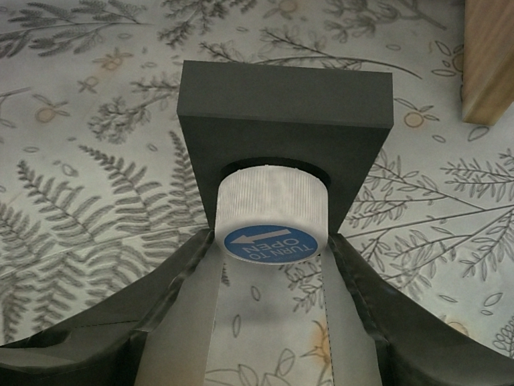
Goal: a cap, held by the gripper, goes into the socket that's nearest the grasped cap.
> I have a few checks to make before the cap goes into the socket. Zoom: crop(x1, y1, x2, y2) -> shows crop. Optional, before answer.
crop(140, 70, 370, 300)
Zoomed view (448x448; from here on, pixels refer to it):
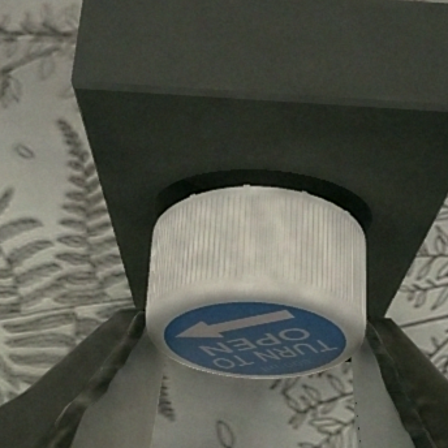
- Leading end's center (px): (258, 241)
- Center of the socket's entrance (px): (262, 216)
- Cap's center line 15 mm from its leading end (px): (254, 338)
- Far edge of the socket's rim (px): (259, 254)
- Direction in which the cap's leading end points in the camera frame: [0.05, -0.87, 0.49]
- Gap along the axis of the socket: 4.0 mm
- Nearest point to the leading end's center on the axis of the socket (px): (260, 242)
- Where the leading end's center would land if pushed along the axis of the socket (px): (260, 215)
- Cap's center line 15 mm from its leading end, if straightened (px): (252, 343)
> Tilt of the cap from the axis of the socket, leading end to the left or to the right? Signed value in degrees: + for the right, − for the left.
-1.1
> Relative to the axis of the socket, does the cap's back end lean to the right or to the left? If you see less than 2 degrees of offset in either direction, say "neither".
neither
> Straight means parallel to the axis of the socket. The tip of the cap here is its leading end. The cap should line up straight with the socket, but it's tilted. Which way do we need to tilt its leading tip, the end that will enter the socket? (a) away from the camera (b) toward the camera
b
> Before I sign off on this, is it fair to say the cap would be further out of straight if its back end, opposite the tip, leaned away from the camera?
No
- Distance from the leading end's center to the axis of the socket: 0.4 mm
